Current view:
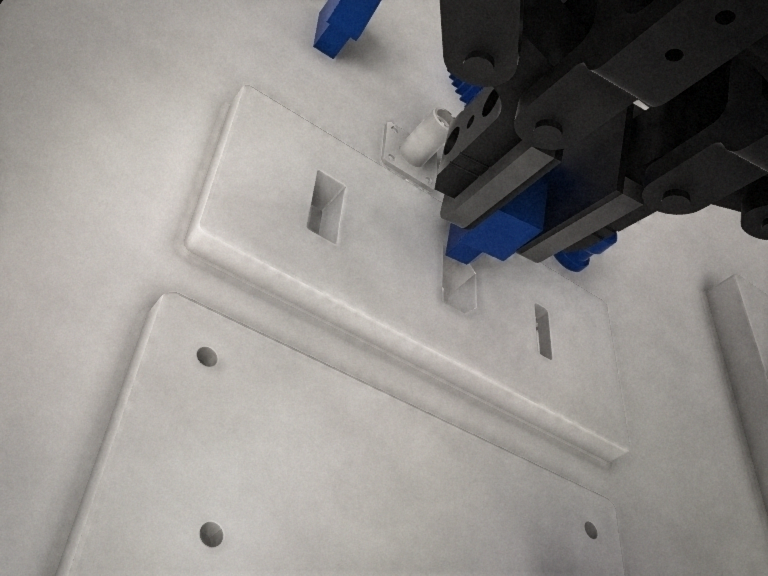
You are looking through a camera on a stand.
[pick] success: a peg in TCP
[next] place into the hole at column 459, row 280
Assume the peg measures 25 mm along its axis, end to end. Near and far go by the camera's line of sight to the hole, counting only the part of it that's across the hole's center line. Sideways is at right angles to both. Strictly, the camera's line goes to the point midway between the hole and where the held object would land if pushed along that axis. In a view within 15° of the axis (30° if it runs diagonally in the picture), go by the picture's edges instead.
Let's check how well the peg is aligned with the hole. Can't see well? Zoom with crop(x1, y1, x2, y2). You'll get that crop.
crop(360, 170, 560, 370)
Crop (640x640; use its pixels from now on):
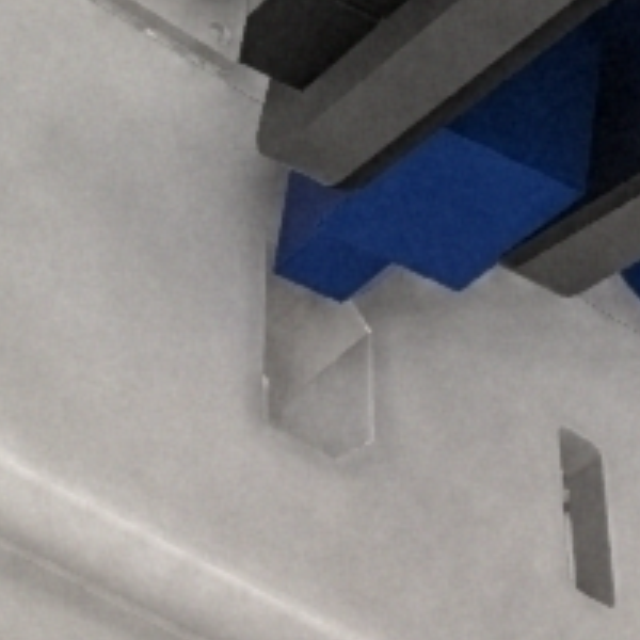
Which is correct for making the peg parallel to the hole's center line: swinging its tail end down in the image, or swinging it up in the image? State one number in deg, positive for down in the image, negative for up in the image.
-1
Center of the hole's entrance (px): (319, 354)
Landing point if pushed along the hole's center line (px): (301, 232)
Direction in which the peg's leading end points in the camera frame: [-0.44, 0.39, 0.81]
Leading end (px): (333, 203)
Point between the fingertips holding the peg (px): (482, 74)
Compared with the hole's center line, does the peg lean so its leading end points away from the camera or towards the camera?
Away
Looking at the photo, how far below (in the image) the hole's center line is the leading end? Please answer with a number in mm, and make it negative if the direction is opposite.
-7.9
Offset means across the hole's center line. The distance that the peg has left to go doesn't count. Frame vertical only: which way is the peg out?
Toward the top
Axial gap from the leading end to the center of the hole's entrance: 3.9 mm
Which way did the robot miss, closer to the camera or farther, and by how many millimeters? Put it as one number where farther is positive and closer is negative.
+9.0 mm
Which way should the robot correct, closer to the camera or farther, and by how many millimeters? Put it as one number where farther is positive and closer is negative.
-9.0 mm
